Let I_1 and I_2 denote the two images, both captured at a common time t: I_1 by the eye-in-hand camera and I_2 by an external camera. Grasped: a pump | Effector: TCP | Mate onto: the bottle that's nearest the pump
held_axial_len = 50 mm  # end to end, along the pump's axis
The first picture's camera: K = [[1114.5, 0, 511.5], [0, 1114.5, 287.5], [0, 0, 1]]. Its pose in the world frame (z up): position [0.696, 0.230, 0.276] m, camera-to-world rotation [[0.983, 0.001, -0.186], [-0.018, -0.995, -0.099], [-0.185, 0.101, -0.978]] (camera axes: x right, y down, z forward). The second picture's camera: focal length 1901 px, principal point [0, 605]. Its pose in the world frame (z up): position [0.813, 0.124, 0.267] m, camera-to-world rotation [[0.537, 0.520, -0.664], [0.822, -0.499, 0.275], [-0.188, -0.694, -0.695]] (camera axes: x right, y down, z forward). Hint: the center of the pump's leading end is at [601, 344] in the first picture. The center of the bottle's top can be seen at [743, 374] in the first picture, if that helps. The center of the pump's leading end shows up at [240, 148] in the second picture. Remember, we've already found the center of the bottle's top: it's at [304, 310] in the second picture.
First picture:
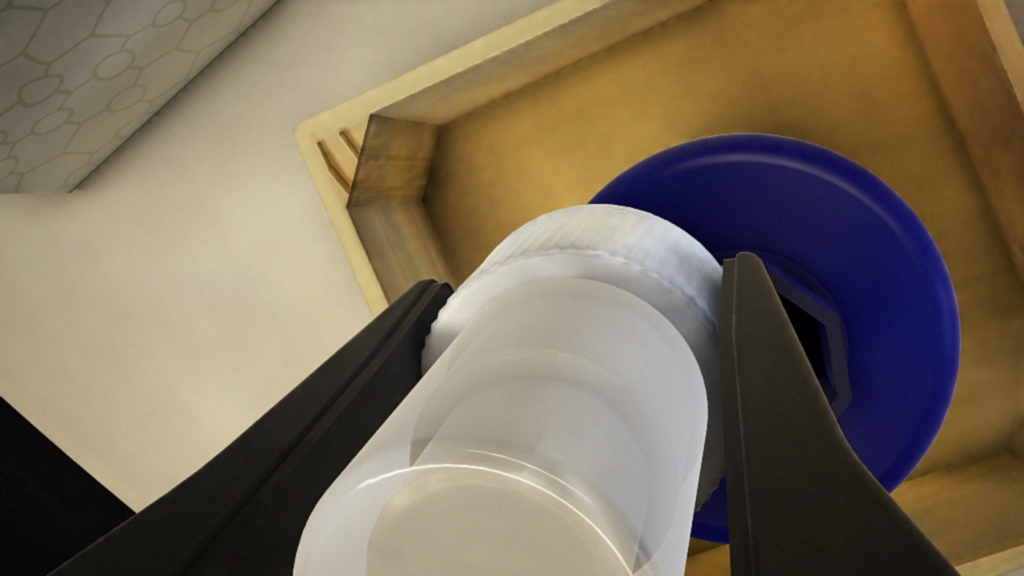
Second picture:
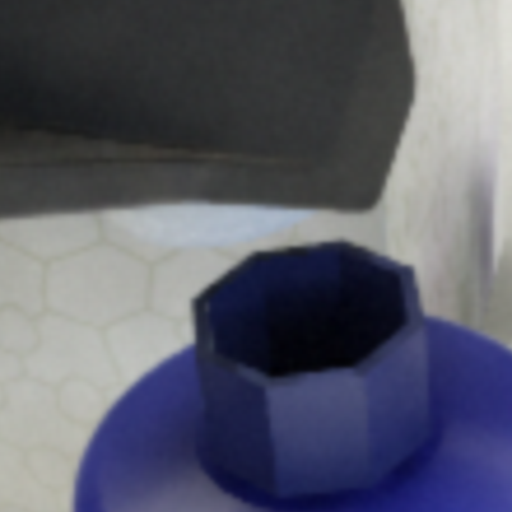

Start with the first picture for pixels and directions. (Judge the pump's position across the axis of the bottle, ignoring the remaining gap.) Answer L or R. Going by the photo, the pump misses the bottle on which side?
L
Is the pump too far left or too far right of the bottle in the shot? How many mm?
Left, 13.7 mm
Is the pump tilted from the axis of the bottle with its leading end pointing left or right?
Right
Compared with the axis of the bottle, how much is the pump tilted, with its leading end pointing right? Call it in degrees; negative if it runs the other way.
2
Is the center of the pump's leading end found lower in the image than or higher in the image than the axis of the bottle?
Higher
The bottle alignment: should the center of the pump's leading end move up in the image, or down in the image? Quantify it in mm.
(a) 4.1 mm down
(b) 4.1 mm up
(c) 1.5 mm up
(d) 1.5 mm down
a
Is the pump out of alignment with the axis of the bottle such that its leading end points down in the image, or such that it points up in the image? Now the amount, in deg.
Up, 9°
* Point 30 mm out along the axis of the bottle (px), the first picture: [750, 443]
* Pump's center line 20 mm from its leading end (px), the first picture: [566, 421]
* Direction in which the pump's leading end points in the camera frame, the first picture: [0.22, -0.26, 0.94]
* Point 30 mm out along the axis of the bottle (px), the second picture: [276, 12]
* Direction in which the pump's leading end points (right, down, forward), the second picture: [0.34, 0.62, 0.70]
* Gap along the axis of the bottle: 9.3 mm
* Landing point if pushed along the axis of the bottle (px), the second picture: [249, 231]
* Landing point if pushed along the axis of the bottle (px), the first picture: [610, 331]
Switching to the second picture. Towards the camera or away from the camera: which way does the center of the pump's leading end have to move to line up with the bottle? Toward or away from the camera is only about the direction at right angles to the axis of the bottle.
Towards
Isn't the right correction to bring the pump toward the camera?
Yes
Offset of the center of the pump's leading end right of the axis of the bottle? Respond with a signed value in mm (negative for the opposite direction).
-4.3
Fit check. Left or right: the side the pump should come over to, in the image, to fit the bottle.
Right
